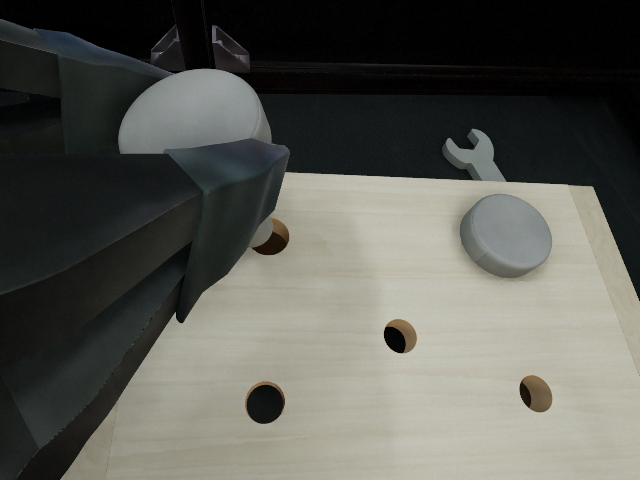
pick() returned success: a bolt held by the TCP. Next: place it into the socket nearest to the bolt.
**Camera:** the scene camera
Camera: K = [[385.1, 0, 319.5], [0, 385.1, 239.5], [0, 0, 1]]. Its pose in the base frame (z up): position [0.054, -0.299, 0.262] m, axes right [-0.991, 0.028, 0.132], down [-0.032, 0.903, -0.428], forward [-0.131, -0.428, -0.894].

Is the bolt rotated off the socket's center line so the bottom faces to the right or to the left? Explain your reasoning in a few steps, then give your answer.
Bottom at [253, 229]
50 mm back along its center line: [196, 134]
If it were straight, that would be at [248, 133]
The difference has a component of 52.7 px to the left
At about 4.35 px/mm, that's 52.7 / 4.35 = 12.1 mm
Its top leans asin(12.1 / 50) = 14° that way, so its bottom points to the right
Answer: right
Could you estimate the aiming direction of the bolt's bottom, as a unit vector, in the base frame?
[-0.24, 0.00, -0.97]
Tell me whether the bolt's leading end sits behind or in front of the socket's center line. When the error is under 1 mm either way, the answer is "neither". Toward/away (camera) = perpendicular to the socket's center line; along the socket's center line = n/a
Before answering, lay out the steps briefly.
Bottom at [253, 229], socket at [268, 236]
Gap along the axis ≈ 10.6 mm
Pushed straight in, it lands at [253, 242]
Its miss has a component of 6.0 px toward the viewer
Scale that way ≈ 2.38 px/mm
Offset = 6.0 / 2.38 = 2.5 mm
Answer: in front
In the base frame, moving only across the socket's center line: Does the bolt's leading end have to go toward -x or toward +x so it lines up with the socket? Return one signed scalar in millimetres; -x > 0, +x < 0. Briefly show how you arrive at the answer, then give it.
Move to the right ≈ 5.4 mm, along [-1.00, -0.05, 0.00]
Move away from the viewer ≈ 2.5 mm, along [0.05, -1.00, 0.00]
x: 5.4 × -1.0 + 2.5 × 0.05 = -5.3 mm
Answer: +5.3
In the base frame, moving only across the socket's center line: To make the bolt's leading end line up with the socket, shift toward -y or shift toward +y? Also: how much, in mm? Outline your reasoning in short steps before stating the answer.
Move to the right ≈ 5.4 mm, along [-1.00, -0.05, 0.00]
Move away from the viewer ≈ 2.5 mm, along [0.05, -1.00, 0.00]
y: 5.4 × -0.05 + 2.5 × -1.0 = -2.8 mm
Answer: -y, 2.8 mm
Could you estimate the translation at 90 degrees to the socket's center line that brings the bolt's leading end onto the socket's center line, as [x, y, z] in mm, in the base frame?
[-5.3, -2.8, 0.0]
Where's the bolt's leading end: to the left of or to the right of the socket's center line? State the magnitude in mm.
left, 5.4 mm
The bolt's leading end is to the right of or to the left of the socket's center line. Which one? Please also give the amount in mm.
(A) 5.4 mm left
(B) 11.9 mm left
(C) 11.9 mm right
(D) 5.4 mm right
A
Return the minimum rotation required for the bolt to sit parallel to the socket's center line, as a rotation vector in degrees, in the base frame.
[0, -14, 0]
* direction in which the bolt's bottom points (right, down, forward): [0.11, 0.42, 0.90]
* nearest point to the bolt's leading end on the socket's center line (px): [268, 223]
